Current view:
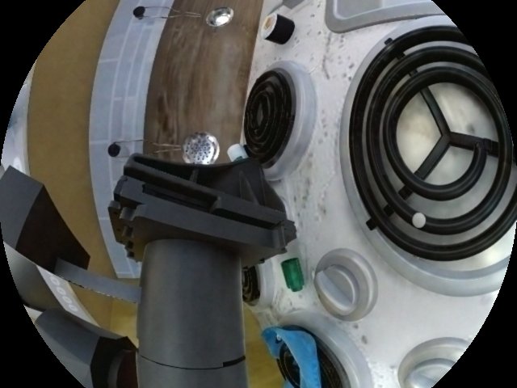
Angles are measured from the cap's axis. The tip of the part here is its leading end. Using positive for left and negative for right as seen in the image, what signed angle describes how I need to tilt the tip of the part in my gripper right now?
12°

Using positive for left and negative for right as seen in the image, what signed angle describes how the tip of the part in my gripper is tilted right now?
-12°

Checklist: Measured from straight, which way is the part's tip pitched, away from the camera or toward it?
The tip is pitched 8° toward the camera.

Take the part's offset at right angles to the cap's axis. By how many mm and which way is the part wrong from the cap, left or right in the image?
1.8 mm left

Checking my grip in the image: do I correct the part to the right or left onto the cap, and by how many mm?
Right, 1.8 mm
